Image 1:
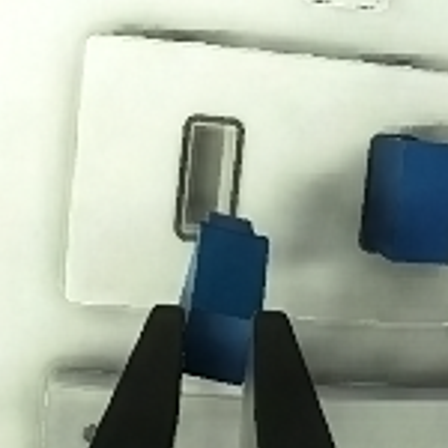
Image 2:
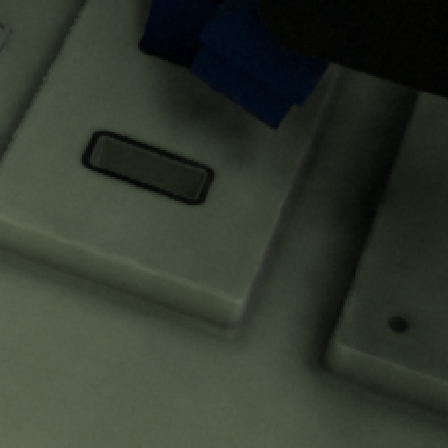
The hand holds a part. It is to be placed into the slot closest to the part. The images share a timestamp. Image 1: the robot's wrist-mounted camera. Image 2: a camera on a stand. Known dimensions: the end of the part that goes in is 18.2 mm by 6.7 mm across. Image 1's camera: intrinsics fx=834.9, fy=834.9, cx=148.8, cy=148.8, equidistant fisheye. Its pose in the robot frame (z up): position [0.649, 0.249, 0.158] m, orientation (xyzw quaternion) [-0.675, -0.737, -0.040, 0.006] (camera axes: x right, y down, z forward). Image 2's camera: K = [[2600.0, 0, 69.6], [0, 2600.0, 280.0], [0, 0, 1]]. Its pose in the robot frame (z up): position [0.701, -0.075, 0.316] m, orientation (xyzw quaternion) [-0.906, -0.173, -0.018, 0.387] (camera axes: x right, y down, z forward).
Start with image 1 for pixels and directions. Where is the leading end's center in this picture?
(215, 269)

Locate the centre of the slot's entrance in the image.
(209, 179)

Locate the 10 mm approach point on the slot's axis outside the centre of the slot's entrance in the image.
(217, 184)

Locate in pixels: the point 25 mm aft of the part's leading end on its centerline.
(216, 345)

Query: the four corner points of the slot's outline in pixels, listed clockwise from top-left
(194, 124), (234, 128), (224, 233), (183, 230)

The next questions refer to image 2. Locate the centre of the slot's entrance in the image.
(148, 167)

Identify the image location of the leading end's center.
(239, 89)

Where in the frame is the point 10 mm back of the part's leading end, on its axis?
(262, 54)

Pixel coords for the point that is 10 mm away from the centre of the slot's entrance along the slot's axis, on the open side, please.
(159, 126)

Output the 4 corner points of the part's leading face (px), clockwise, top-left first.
(203, 48), (291, 107), (275, 130), (187, 71)

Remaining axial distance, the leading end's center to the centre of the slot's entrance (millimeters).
24.8 mm

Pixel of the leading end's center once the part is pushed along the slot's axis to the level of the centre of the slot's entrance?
(209, 193)

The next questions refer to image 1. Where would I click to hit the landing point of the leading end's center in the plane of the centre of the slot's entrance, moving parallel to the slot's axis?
(196, 243)

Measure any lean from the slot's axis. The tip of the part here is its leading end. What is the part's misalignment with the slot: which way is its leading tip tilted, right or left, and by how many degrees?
Right, 7 degrees

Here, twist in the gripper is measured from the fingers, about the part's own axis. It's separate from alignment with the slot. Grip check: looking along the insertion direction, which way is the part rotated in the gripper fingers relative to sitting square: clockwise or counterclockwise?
Clockwise

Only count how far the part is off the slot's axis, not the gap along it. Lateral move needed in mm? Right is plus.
2.3 mm

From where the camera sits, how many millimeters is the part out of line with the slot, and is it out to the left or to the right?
2.3 mm, to the left

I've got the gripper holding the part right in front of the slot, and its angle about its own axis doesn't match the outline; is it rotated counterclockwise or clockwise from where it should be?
It's rotated 8° clockwise from where it should be.

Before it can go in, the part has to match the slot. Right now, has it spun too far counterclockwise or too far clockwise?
clockwise

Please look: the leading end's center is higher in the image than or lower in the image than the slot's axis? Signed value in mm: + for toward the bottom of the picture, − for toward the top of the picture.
11.8

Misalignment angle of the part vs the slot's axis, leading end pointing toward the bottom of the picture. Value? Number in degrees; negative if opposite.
-12

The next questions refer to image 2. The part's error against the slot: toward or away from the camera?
Toward

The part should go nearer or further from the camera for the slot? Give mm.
Further, 2.4 mm.
